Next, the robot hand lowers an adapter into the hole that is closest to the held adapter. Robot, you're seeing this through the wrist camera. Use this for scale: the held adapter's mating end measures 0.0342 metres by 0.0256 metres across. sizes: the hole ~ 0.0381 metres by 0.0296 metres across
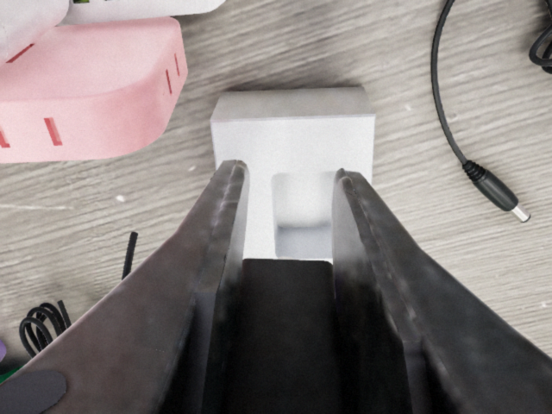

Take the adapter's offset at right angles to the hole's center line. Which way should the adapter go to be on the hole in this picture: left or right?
right
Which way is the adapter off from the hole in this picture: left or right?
left
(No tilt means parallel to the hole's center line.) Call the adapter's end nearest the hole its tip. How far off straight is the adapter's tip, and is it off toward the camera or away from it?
2°, away from the camera
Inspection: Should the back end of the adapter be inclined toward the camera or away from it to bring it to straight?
The back end should be inclined 2° away from the camera.
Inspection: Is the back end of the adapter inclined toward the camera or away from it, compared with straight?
The back end is inclined 2° toward the camera.
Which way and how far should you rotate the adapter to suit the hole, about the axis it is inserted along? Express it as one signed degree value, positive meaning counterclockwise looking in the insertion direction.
+4°
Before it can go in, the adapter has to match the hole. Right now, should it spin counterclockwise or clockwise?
counterclockwise
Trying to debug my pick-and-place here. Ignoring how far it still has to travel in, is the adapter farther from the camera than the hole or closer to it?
Closer
